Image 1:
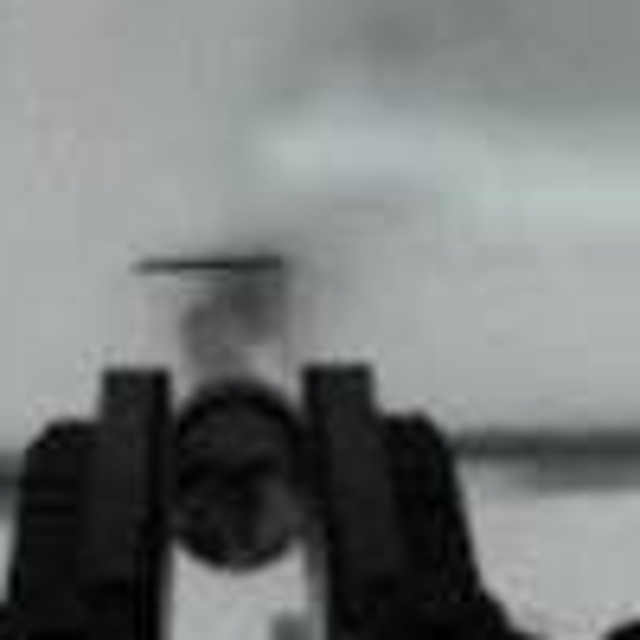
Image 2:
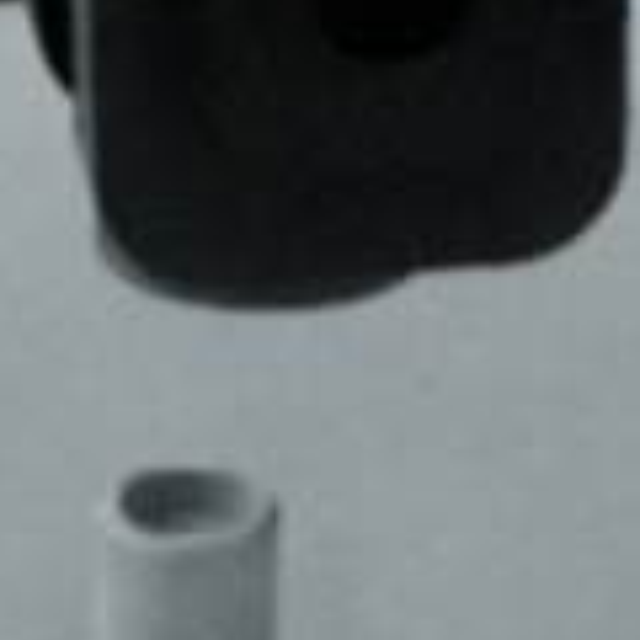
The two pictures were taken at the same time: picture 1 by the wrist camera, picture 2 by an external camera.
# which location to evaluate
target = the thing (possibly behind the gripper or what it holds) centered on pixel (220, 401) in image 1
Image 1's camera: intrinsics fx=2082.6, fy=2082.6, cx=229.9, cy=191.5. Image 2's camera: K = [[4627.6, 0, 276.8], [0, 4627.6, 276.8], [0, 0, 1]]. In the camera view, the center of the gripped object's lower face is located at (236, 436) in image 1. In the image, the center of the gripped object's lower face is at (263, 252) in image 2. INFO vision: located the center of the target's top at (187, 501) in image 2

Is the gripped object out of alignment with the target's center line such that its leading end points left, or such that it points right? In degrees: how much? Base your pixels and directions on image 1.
4° right

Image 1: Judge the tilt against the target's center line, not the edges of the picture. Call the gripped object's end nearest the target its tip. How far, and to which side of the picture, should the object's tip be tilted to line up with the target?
4° to the left

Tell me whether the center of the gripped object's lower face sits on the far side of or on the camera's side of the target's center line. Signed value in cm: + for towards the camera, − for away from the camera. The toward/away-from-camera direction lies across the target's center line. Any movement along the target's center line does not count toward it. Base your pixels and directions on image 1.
0.3

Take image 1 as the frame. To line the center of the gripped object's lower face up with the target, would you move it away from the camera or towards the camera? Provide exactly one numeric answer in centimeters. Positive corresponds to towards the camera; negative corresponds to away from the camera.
-0.3
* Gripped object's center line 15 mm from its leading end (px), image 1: (238, 517)
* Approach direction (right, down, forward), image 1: [-0.08, -0.42, 0.91]
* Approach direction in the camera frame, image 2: [-0.02, 0.90, 0.43]
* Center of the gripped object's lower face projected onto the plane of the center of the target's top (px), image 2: (257, 504)
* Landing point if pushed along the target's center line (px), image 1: (226, 376)

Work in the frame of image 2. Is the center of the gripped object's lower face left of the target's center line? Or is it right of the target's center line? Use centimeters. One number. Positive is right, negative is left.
0.3

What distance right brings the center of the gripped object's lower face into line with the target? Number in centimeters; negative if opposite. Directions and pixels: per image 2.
-0.3

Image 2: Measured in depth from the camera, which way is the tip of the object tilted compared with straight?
Toward the camera

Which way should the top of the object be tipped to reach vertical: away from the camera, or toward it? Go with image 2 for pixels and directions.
toward
